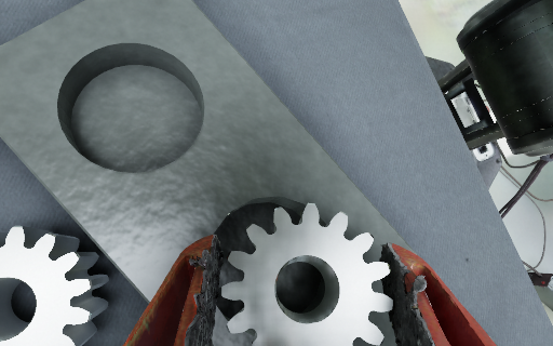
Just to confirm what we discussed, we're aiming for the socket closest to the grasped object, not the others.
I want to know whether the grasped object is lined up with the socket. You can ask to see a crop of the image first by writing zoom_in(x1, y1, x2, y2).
zoom_in(160, 26, 480, 346)
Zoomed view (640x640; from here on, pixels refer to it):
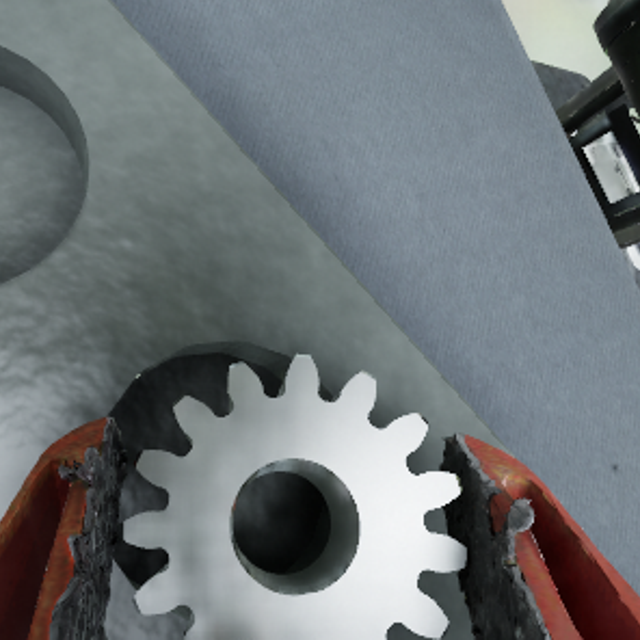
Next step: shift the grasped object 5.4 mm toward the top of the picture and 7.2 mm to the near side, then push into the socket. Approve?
Not yet. Swing the grasped object's tail end 15 degrees to the far side, pivoting on its leading end. Then make that move, and slide it straight in.
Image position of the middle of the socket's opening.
[231, 476]
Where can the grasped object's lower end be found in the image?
[281, 521]
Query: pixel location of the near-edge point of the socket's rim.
[94, 450]
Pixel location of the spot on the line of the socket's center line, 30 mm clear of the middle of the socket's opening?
[290, 482]
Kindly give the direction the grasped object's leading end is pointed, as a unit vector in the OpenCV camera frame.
[0.00, 0.28, 0.96]
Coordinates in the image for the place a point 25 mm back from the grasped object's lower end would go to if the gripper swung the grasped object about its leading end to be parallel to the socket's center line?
[344, 538]
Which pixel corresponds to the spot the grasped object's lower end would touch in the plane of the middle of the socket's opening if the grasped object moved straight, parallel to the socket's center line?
[267, 518]
